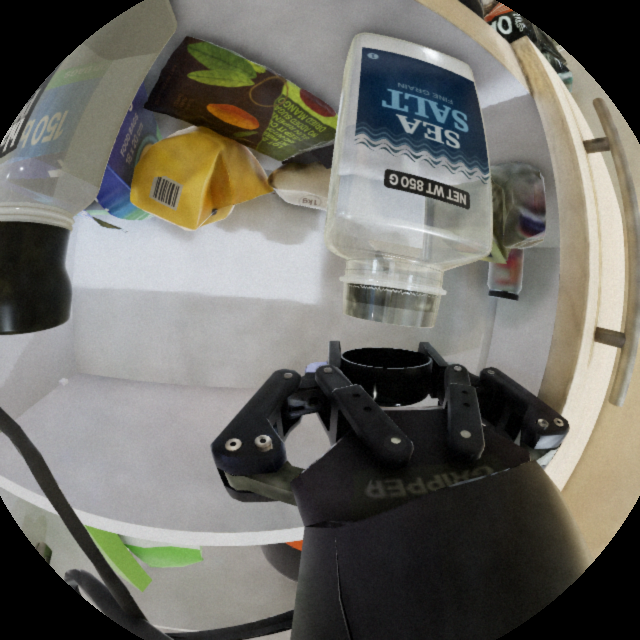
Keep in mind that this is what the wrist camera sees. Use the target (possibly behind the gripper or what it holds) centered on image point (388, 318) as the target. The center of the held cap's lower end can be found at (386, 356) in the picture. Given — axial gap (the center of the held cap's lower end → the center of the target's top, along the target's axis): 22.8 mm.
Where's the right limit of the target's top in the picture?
(434, 325)
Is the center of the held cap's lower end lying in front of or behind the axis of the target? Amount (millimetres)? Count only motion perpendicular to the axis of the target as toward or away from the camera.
Can't tell exactly from this view: probably between 4.0 mm behind and 28.0 mm behind. A closer look or another angle would help.
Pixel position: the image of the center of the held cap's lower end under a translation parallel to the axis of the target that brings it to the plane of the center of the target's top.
(392, 317)
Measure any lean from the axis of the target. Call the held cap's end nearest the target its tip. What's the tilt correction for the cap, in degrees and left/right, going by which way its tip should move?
6° right
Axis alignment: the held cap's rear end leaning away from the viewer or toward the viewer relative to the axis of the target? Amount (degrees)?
Toward, 1 degree
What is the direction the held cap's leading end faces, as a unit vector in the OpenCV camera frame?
[0.02, -1.00, -0.08]
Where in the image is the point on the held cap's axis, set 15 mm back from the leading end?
(384, 380)
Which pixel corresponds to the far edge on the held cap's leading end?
(387, 347)
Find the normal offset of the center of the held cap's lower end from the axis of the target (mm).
12.8 mm
